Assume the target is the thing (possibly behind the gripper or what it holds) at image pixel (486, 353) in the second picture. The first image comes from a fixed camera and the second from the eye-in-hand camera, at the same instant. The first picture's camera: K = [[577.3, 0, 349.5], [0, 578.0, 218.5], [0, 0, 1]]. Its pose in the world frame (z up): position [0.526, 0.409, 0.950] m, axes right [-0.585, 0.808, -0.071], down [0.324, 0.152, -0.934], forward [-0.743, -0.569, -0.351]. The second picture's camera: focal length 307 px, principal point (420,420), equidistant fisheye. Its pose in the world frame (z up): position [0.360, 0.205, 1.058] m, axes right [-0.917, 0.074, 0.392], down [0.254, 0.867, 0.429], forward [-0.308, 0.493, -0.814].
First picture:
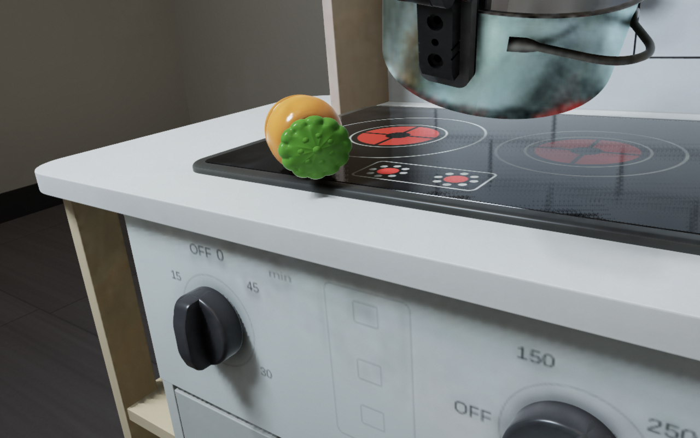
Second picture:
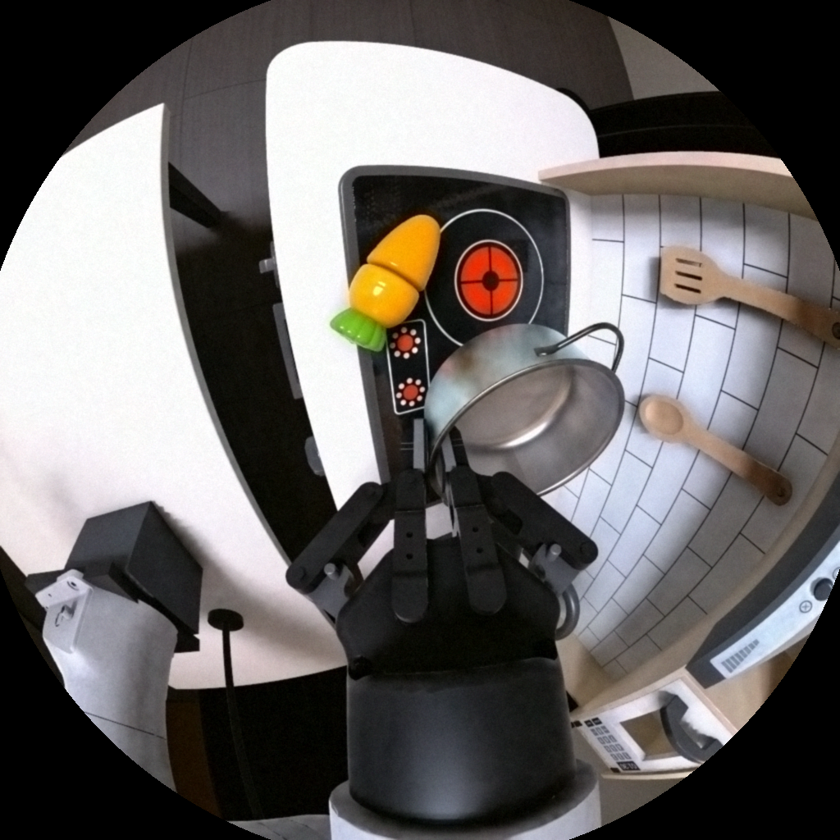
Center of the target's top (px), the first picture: (479,143)
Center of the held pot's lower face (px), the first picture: (490,70)
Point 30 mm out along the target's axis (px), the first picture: (479,89)
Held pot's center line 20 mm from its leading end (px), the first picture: (497,31)
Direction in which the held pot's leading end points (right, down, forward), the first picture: [-0.01, 0.76, 0.65]
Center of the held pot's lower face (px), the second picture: (503,392)
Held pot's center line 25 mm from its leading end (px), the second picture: (518,418)
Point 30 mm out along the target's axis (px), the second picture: (511,364)
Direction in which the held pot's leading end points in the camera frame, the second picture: [-0.17, -0.69, 0.70]
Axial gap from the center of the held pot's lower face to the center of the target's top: 42.4 mm
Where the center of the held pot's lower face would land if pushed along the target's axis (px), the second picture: (469,372)
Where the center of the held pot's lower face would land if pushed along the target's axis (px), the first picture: (489,152)

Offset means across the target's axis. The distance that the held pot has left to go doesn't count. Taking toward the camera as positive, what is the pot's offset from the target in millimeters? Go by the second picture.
6.1 mm

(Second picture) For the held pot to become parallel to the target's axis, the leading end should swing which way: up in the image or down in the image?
Down

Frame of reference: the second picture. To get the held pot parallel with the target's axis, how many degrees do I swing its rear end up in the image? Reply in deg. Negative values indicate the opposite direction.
20

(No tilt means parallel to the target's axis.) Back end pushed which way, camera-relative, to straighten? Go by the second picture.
Away from the camera.

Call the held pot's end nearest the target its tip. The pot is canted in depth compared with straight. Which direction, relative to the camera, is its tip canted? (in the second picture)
Away from the camera
